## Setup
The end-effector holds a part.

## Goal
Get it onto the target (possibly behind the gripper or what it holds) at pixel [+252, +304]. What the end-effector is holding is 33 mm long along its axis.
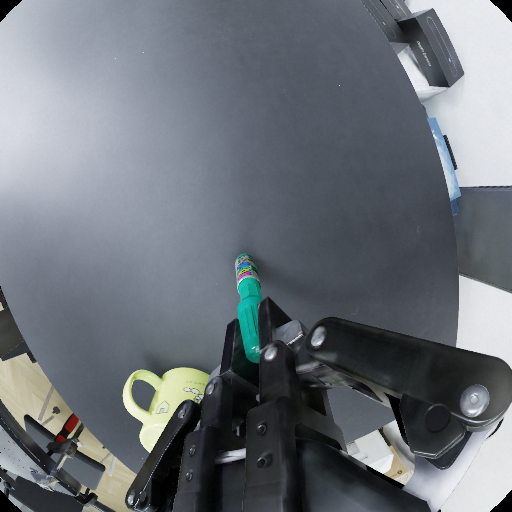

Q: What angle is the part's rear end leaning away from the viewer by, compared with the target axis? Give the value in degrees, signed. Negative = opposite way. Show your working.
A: If it were straight, the part would be seen about 23° from end-on
It's seen about 45° from end-on
Its rear end leans 45 - 23 = 22° away from the viewer, so its leading end points toward the viewer
Answer: 22
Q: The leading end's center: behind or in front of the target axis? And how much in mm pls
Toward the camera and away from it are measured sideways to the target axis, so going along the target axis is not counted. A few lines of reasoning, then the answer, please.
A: Leading end at (252, 308), target at (252, 304)
Gap along the axis ≈ 3.7 mm
Pushed straight on, it lands at (252, 305)
Its miss has a component of 0.6 px away from the viewer
Scale that way ≈ 1.62 px/mm
Offset = 0.6 / 1.62 = 0.4 mm
Answer: 0.4 mm behind
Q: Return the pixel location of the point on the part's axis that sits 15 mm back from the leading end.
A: (256, 328)
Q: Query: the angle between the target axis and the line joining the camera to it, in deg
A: 22
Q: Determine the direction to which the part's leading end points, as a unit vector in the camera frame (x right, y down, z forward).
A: [-0.15, -0.53, 0.84]
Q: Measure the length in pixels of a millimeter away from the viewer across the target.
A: 1.6
